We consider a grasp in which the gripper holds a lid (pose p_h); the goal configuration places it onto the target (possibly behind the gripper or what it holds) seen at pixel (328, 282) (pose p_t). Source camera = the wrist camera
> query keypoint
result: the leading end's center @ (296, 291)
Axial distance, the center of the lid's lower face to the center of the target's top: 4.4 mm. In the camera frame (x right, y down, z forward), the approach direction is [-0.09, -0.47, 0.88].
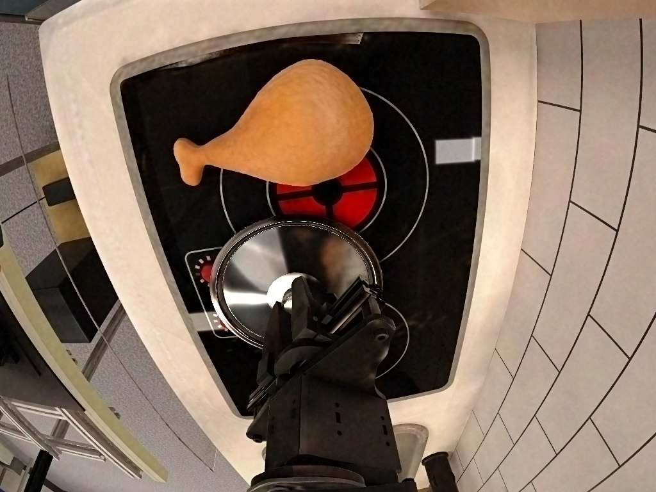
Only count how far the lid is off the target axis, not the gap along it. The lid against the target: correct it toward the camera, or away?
toward the camera

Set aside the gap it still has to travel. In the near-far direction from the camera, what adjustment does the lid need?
Move it nearer the camera.

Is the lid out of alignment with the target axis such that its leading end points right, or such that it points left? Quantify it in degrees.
left, 0.7 degrees
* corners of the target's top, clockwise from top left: (116, 81), (479, 35), (447, 387), (240, 416)
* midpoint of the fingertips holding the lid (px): (302, 299)
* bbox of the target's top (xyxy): [116, 35, 479, 416]
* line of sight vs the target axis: 35.1 degrees
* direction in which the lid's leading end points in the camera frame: [-0.10, -0.48, 0.87]
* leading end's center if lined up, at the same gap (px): (329, 287)
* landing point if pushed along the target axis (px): (296, 287)
